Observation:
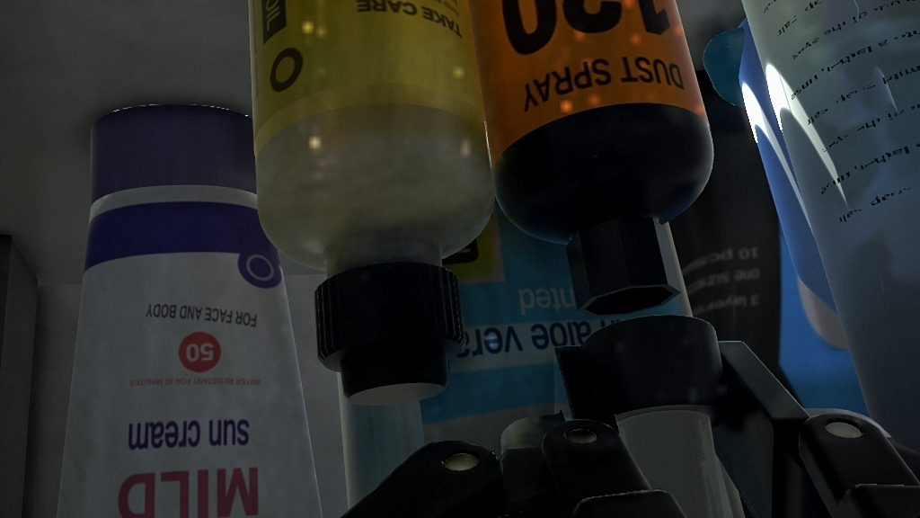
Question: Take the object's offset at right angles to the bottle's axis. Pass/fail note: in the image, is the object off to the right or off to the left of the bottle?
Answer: Off to the right
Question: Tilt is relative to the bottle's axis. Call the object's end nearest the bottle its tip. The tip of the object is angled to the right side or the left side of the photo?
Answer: It is angled to the right side.
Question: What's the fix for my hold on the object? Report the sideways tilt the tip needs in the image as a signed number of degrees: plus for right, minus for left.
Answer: -3°
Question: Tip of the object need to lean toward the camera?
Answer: Yes
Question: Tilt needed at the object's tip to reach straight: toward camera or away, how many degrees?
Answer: Toward, 7°
